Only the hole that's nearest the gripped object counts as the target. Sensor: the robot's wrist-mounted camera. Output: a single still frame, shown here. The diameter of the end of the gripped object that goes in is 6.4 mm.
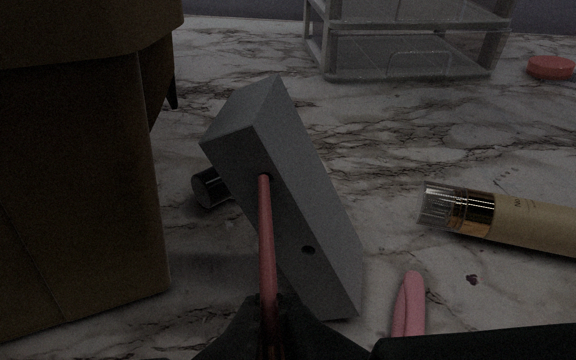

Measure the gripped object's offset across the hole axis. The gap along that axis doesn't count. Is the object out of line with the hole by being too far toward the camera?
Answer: Yes
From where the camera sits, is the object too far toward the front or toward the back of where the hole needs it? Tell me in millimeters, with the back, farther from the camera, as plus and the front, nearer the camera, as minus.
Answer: -3 mm
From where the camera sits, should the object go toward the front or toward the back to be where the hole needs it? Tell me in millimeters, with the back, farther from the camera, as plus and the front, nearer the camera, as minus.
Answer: +3 mm
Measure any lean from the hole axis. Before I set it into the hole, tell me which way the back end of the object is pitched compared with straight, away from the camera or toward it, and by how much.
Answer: Away from the camera by 16°
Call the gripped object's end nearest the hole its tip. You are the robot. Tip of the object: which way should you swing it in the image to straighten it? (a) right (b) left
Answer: a
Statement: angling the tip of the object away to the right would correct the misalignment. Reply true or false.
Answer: true
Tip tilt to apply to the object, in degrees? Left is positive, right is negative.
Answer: -19°
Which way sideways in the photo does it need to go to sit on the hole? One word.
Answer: right
